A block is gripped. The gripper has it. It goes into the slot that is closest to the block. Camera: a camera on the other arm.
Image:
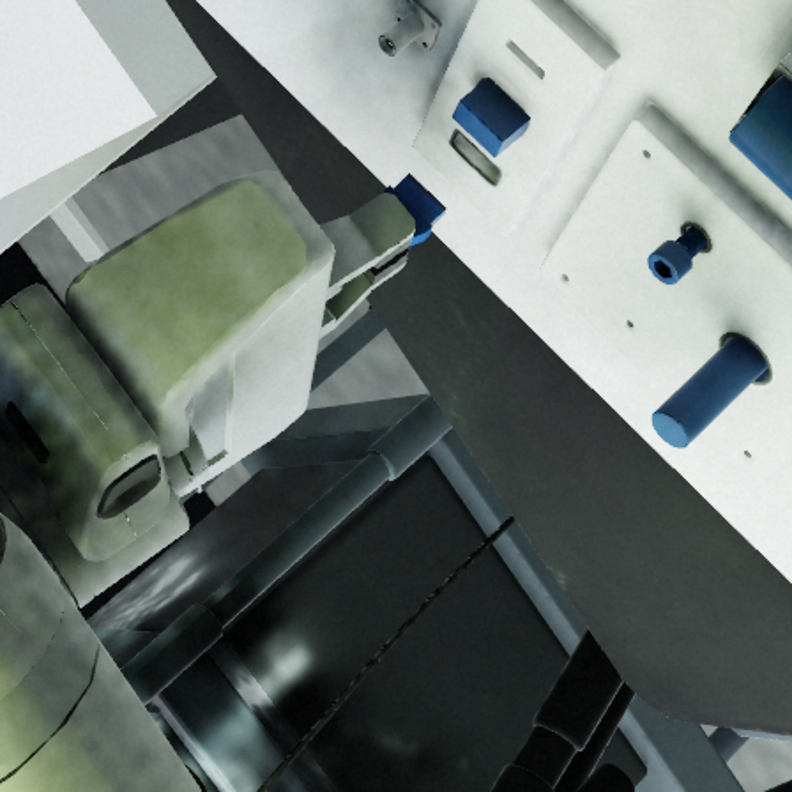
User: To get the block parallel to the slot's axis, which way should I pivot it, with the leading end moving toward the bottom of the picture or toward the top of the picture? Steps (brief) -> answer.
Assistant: Leading end at (427, 193)
10 mm back along its center line: (407, 212)
If it were straight, that would be at (408, 209)
The difference has a component of 1.8 px toward the bottom of the picture
At about 2.86 px/mm, that's 1.8 / 2.86 = 0.6 mm
Its rear end leans asin(0.6 / 10) = 3° that way, so its leading end points toward the top of the picture
Answer: down
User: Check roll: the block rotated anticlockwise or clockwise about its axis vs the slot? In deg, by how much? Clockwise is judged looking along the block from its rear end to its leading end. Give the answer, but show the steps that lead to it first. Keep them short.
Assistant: Across its leading end, its midline runs from (408, 176) to (446, 211)
Matched to the slot, that would run from (408, 176) to (446, 211)
So it's rolled about 0°
Answer: 0°
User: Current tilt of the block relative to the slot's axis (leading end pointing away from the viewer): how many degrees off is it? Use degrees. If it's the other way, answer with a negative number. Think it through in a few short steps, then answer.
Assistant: Leading end at (427, 193)
10 mm back along its center line: (407, 212)
If it were straight, that would be at (408, 209)
The difference has a component of 2.6 px away from the viewer
At about 1.37 px/mm, that's 2.6 / 1.37 = 1.9 mm
Its rear end leans asin(1.9 / 10) = 11° that way, so its leading end points toward the viewer
Answer: -11
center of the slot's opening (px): (475, 158)
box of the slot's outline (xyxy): [451, 131, 499, 184]
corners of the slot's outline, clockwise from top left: (457, 131), (499, 172), (492, 184), (451, 144)
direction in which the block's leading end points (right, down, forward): [0.70, -0.68, 0.21]
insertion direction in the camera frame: [0.69, -0.60, 0.40]
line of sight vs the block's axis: 72°
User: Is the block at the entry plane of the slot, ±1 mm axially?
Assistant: no
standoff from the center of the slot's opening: 23.0 mm
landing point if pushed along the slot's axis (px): (470, 157)
